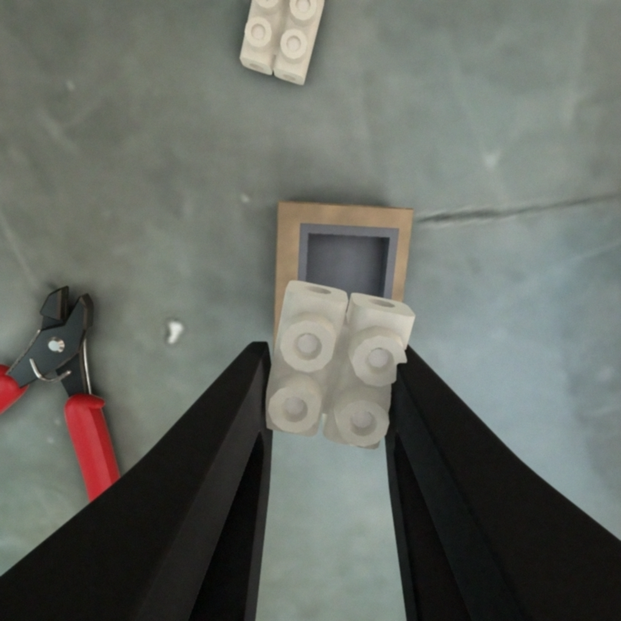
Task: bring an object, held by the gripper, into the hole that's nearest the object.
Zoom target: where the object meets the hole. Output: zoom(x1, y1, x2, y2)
zoom(220, 220, 490, 490)
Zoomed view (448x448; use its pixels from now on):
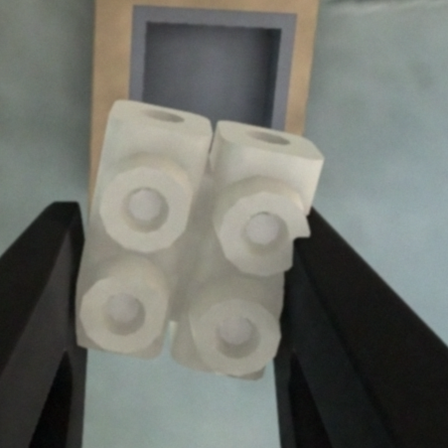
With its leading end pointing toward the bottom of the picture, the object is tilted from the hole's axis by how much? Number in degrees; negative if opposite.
1
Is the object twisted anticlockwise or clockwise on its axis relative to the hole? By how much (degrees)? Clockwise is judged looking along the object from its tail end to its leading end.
clockwise, 8°
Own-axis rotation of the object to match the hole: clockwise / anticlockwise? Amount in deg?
anticlockwise, 8°
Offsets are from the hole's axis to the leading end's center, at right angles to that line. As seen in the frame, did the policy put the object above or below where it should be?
Below
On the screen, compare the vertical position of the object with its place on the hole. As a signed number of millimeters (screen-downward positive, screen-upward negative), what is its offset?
+3.5 mm
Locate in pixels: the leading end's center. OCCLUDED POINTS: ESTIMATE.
[188, 219]
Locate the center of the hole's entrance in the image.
[208, 99]
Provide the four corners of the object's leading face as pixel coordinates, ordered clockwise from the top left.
[118, 98], [305, 136], [253, 330], [80, 295]
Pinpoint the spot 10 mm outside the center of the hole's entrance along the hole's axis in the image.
[214, 111]
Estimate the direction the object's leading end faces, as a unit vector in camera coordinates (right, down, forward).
[0.04, -0.25, 0.97]
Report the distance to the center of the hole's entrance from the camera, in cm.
12.3 cm
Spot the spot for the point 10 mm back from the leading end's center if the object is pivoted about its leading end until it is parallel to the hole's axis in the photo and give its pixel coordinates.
[196, 257]
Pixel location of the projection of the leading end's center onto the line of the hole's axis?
[256, 188]
